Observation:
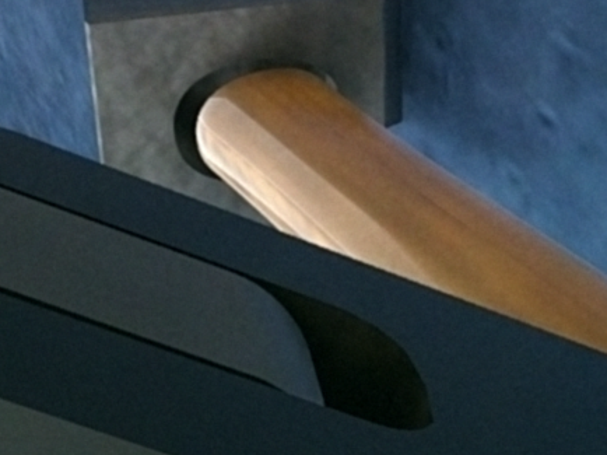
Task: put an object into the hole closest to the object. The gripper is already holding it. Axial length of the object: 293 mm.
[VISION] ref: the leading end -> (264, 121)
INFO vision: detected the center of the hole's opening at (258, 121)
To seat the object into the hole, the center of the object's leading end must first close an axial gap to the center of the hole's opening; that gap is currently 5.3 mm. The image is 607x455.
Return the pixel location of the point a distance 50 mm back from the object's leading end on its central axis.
(370, 210)
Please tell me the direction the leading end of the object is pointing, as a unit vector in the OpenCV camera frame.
[-0.34, -0.22, 0.91]
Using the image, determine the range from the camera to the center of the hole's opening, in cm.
26.9 cm
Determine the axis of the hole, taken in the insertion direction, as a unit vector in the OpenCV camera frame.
[-0.17, -0.40, 0.90]
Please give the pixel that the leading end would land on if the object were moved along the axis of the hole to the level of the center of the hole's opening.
(259, 108)
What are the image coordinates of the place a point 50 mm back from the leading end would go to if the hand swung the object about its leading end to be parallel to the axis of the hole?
(313, 270)
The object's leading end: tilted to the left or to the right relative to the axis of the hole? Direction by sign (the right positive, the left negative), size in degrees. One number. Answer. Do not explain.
-13
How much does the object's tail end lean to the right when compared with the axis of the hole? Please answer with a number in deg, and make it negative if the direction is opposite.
+13
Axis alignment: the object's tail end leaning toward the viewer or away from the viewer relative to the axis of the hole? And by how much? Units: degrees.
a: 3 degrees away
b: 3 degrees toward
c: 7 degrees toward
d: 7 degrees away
c
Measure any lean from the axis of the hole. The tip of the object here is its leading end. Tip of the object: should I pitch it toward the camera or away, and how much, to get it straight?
Toward, 7°
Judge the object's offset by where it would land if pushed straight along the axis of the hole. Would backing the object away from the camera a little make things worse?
No
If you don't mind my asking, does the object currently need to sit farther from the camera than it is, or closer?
farther
